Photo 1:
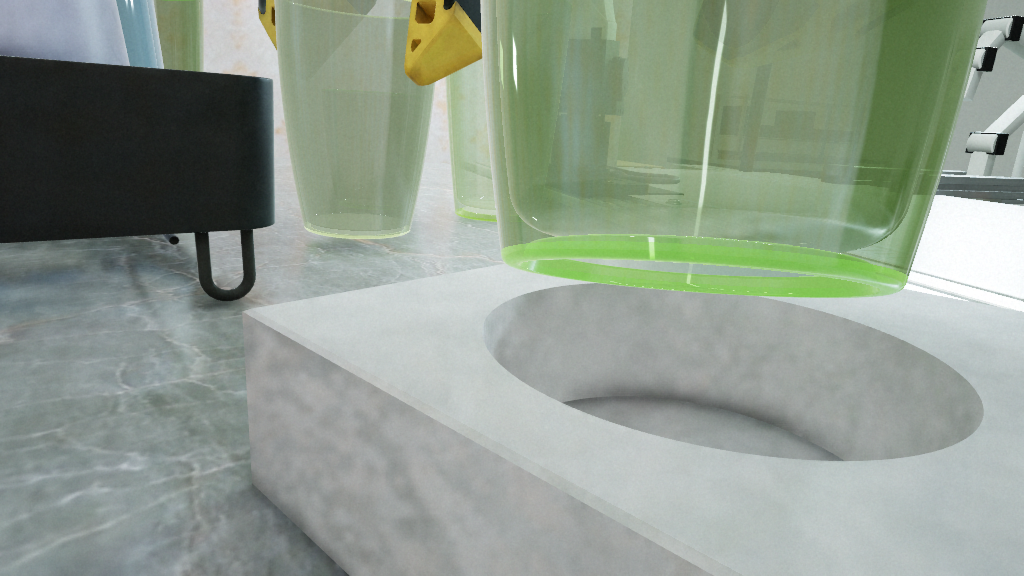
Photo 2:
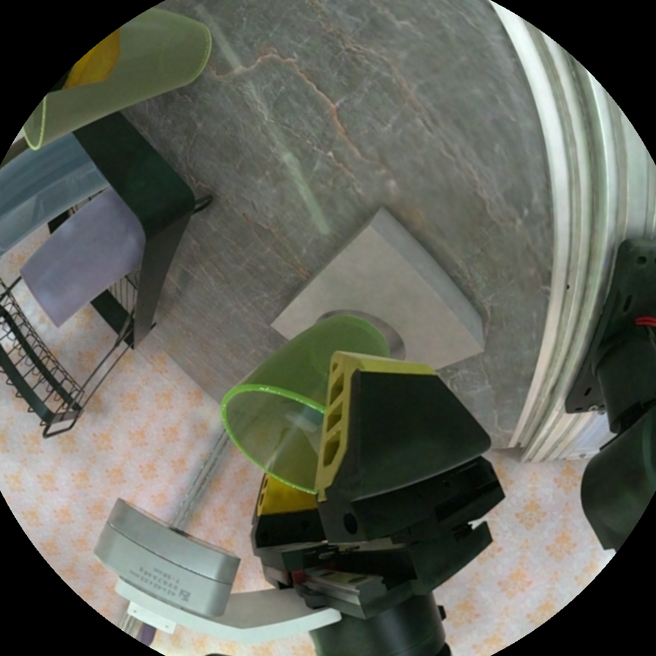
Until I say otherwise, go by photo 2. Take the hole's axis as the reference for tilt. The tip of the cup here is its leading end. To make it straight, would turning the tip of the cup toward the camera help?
Yes
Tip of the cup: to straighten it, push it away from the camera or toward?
Toward
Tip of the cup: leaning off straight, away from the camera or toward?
Away
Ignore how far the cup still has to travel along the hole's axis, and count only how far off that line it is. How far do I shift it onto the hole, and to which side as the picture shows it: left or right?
4.5 mm to the right
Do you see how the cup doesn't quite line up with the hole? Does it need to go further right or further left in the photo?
It needs to go further right.
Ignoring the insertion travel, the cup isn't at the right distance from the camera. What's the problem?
It's too close to the camera.
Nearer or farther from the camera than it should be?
nearer
